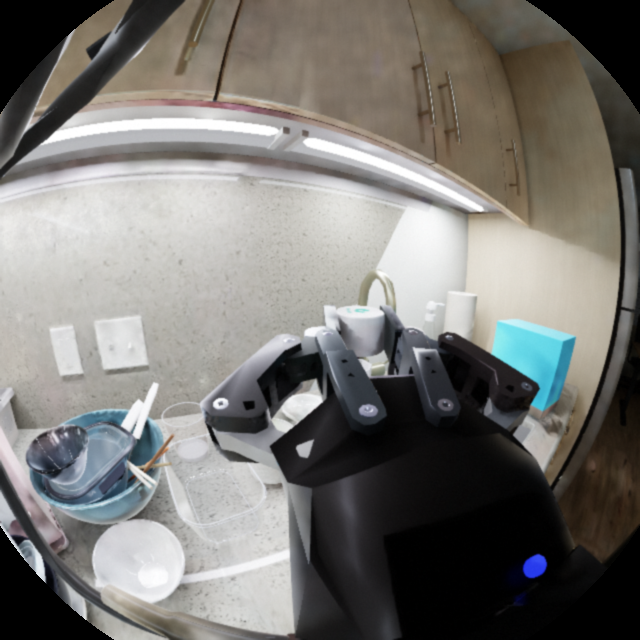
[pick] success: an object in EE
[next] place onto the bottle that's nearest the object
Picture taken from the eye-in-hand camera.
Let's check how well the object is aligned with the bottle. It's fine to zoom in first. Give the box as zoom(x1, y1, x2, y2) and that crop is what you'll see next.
zoom(270, 270, 410, 410)
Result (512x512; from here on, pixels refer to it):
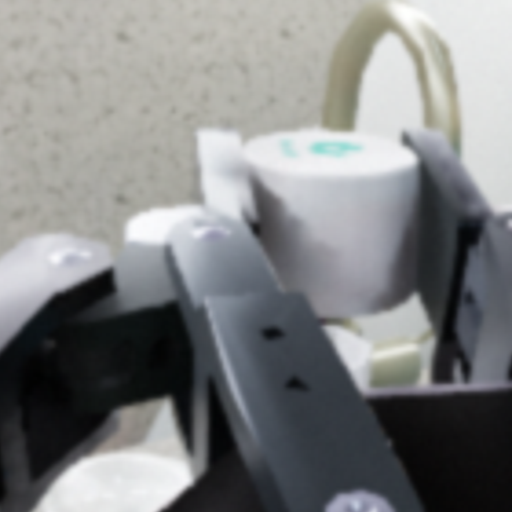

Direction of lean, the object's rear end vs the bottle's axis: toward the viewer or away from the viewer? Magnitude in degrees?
toward, 4 deg

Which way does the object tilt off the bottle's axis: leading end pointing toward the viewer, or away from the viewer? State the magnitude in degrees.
away, 4 deg

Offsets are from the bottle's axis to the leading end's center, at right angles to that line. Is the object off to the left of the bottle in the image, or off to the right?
It's off to the right.

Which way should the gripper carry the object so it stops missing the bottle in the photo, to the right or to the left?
It should carry it to the left.

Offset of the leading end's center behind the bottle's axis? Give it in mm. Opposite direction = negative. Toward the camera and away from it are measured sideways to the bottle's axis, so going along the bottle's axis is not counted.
-11

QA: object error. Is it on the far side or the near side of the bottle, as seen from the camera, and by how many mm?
Near side, 11 mm

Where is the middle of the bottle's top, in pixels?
(302, 347)

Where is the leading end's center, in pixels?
(323, 280)

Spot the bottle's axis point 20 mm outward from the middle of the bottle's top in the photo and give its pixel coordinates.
(308, 246)

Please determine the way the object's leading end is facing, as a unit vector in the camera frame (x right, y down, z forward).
[-0.01, 0.96, 0.29]

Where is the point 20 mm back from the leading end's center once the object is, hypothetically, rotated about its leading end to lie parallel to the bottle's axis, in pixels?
(329, 167)

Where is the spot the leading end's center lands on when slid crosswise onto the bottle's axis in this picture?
(308, 260)

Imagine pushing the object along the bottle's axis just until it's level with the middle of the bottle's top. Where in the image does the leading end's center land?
(317, 371)
